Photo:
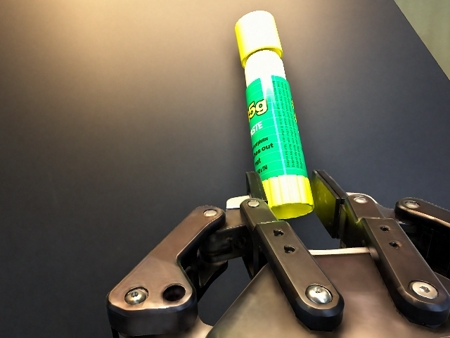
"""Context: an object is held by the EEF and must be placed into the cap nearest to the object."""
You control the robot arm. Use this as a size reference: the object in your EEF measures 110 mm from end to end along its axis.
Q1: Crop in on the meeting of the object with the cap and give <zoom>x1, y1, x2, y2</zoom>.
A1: <zoom>170, 0, 390, 220</zoom>
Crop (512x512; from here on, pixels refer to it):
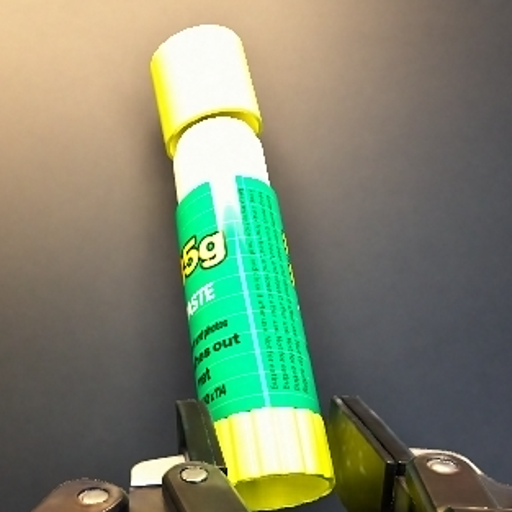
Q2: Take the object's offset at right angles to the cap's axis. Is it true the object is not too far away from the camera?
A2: Yes
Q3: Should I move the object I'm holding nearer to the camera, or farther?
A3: I should move it farther.
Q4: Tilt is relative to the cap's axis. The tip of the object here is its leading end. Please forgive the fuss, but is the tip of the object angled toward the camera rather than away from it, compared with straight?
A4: No
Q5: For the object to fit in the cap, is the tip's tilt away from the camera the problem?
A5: Yes
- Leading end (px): [215, 147]
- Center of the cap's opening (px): [214, 139]
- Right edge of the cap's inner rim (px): [258, 126]
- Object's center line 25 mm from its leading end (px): [226, 212]
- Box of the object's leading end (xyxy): [175, 115, 256, 176]
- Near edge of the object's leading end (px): [209, 117]
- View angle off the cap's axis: 58.5°
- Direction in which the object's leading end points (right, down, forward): [-0.07, -0.90, 0.43]
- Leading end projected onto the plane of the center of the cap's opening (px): [213, 137]
